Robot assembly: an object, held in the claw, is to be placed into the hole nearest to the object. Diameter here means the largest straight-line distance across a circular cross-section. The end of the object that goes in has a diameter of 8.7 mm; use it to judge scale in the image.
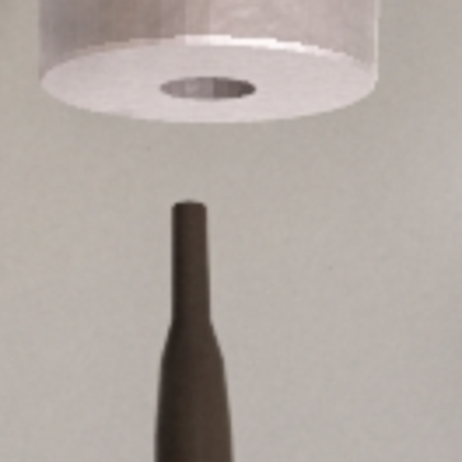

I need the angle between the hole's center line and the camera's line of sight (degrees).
77 degrees
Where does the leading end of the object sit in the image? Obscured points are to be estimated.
[189, 209]
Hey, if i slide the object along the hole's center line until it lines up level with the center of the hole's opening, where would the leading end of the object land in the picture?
[189, 89]
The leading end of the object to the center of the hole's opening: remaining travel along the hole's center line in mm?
13 mm
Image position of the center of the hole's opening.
[207, 89]
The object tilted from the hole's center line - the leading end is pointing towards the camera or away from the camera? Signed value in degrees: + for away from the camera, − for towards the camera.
19
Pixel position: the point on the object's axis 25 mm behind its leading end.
[193, 427]
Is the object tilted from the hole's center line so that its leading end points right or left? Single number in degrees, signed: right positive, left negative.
-1
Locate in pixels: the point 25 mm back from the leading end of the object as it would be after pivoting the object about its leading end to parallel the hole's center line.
[189, 434]
